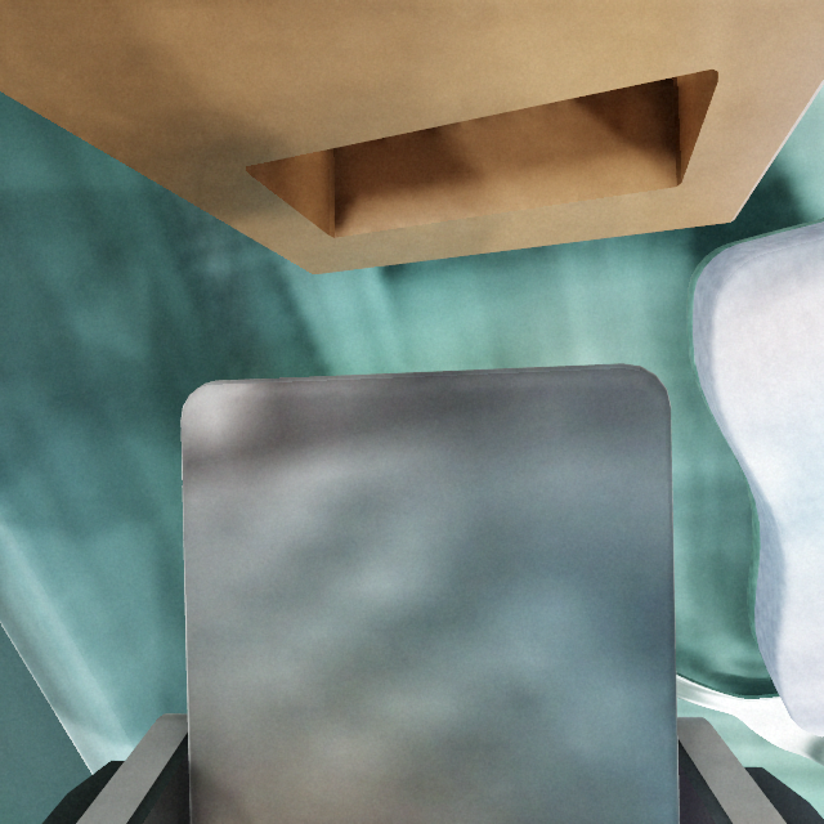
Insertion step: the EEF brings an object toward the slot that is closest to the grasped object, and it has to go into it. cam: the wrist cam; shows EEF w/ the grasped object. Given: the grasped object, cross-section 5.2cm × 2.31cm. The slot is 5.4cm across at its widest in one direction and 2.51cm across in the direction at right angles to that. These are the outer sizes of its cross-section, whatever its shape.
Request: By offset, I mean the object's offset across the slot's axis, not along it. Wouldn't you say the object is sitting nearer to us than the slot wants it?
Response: Yes

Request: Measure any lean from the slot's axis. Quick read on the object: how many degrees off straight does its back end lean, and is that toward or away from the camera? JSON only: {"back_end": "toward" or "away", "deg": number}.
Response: {"back_end": "away", "deg": 3}

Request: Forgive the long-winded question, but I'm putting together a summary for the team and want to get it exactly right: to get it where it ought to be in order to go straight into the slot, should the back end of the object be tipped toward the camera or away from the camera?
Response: Toward

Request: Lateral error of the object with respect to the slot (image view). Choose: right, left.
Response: Left

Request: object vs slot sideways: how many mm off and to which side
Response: 6.8 mm, left
